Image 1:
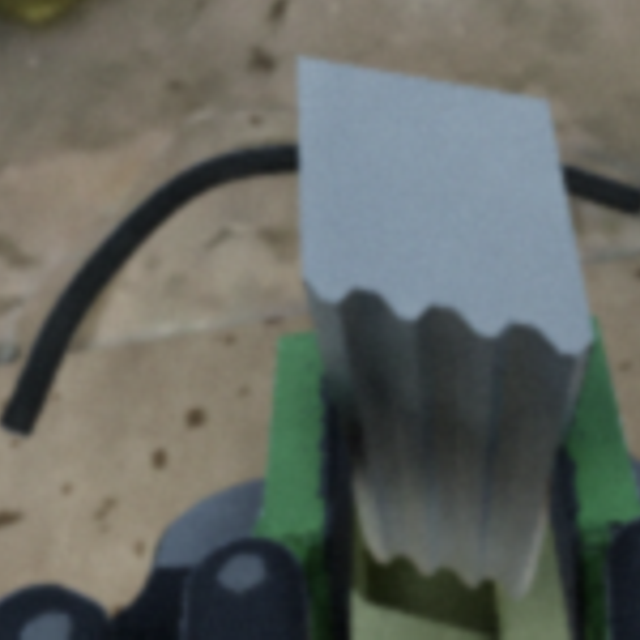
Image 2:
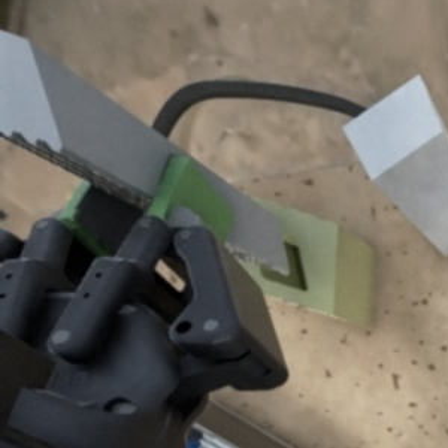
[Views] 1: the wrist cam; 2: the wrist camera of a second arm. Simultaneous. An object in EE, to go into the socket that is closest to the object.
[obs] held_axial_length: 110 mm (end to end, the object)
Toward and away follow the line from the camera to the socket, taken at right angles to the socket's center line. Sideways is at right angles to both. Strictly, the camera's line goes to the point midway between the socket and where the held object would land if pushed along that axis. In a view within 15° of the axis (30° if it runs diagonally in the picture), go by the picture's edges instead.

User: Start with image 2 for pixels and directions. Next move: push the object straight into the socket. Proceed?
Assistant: No. Swing the object's back end 4° toward the bottom of the picture, pivoting on its leading end. Move the object 4 mm toward the bottom of the picture and 2 mm away from the viewer. Then guide it straight in.
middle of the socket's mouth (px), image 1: (421, 530)
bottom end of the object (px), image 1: (438, 490)
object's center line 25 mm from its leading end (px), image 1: (436, 447)
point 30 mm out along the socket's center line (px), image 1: (416, 499)
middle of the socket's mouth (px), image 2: (278, 257)
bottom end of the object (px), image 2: (259, 240)
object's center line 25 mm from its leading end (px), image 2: (223, 218)
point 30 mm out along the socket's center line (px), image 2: (240, 240)
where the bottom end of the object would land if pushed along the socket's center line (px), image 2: (283, 251)
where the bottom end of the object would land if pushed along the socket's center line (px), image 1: (440, 511)
